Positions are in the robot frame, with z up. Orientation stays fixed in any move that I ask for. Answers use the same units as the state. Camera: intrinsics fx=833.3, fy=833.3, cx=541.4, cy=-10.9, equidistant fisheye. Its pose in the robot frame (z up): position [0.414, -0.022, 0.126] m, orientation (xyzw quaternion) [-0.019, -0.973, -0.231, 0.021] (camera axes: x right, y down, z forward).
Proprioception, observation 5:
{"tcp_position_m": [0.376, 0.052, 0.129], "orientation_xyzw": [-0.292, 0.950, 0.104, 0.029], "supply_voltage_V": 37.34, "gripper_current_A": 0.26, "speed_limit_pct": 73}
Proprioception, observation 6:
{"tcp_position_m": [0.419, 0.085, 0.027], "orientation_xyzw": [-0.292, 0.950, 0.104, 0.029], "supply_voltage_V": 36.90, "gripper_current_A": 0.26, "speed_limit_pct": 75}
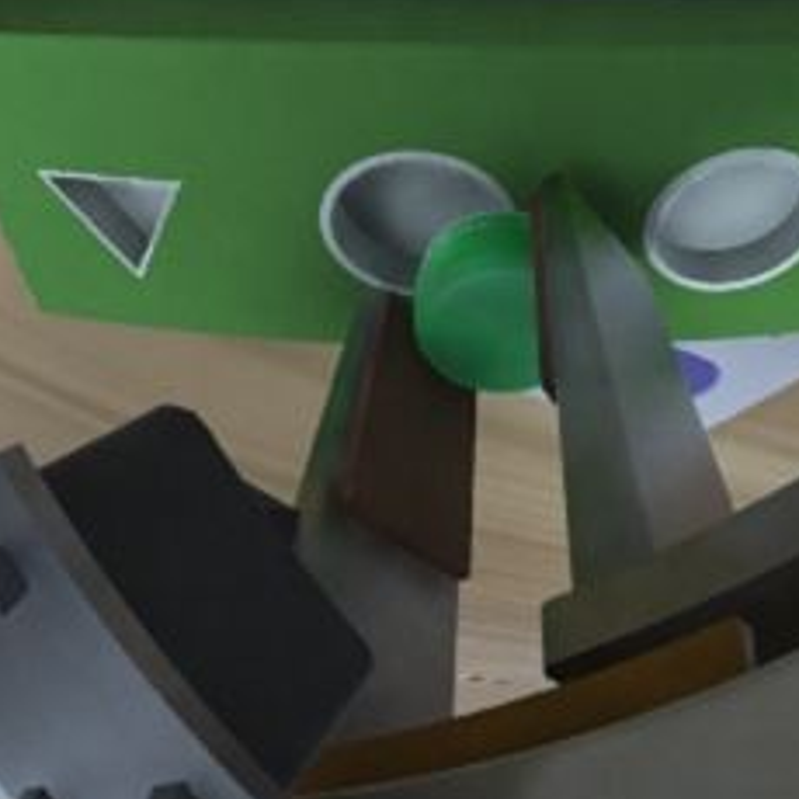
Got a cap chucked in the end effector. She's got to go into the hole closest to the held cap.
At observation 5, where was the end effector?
[0.376, 0.052, 0.129]
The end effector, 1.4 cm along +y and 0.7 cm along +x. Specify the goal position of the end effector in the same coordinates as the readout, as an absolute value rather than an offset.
[0.426, 0.099, 0.027]
